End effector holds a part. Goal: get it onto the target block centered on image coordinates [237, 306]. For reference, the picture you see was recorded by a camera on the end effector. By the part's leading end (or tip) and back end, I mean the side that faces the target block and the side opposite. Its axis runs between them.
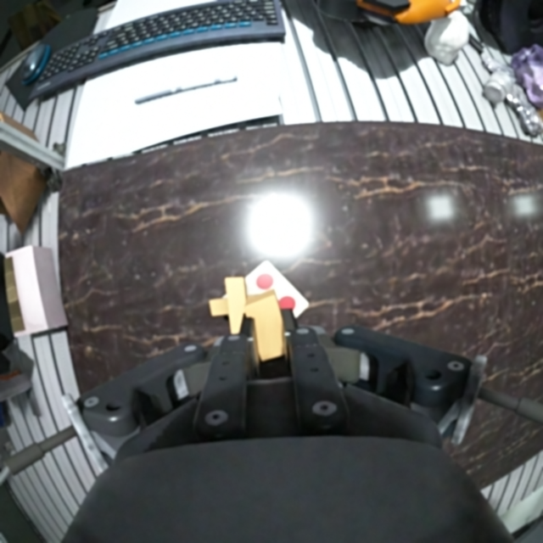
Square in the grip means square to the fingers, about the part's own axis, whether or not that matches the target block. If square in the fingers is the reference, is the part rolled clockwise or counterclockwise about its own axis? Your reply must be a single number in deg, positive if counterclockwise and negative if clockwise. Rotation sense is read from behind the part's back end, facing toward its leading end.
10.4
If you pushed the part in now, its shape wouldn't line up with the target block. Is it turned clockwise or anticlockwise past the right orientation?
It's turned anticlockwise past it.
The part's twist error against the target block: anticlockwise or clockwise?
The twist error is anticlockwise.
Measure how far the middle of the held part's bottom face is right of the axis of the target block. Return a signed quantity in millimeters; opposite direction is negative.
22.8
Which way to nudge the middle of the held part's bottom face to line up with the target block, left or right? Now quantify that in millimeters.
Left, 22.8 mm
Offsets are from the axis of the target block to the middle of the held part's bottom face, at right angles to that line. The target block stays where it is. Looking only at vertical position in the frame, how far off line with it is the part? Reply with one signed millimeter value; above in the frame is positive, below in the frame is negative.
-4.4 mm
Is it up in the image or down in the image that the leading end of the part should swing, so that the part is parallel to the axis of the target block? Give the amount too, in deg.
Down, 13.8°
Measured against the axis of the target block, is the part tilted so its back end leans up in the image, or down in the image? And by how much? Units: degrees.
Down, 13.8°
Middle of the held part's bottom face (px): [268, 319]
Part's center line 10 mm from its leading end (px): [268, 326]
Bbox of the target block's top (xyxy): [225, 276, 249, 335]
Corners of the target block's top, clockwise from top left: [225, 278], [243, 276], [249, 334], [231, 335]
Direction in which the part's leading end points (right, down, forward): [0.00, -0.22, 0.98]
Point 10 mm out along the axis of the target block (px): [235, 308]
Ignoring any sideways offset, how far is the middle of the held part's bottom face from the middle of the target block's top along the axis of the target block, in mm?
Unclear when looking along the axis: roughly 15 to 35 mm. A look from the side would help.
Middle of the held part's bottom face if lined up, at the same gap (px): [230, 312]
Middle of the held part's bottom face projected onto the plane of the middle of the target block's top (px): [269, 312]
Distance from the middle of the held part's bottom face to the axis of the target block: 23.2 mm
